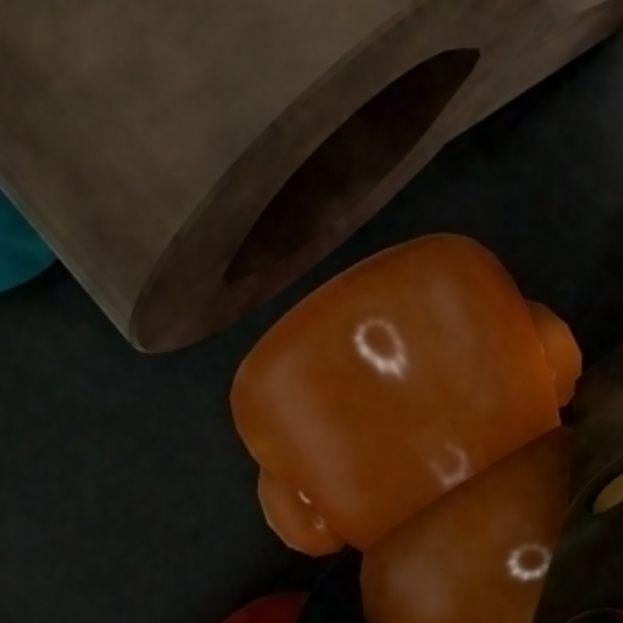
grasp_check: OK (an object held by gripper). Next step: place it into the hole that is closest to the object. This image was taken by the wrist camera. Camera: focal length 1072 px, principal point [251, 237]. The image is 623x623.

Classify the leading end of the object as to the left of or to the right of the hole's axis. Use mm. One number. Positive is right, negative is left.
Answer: -12.6
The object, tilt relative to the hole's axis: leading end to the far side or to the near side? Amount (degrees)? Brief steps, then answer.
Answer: If it were straight, the object would be seen about 82° from end-on
It's seen about 74° from end-on
Its tail end leans 82 - 74 = 8° to the near side, so its leading end points to the far side
Answer: Far side, 8°
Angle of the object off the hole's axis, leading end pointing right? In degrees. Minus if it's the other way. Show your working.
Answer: Leading end at [336, 306]
30 mm back along its center line: [485, 528]
If it were straight, that would be at [516, 503]
The difference has a component of 36.9 px left
At about 9.05 px/mm, that's 36.9 / 9.05 = 4.1 mm
Its tail end leans asin(4.1 / 30) = 8° that way, so its leading end points right
Answer: 8
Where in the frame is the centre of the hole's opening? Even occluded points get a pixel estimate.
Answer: [352, 168]
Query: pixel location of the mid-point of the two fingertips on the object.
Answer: [525, 527]
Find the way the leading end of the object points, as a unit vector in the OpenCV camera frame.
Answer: [-0.51, -0.78, 0.36]
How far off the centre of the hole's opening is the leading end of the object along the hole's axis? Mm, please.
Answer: 11.2 mm
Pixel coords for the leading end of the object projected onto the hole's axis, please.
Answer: [415, 235]
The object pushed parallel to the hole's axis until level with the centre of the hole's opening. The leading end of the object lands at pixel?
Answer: [274, 237]
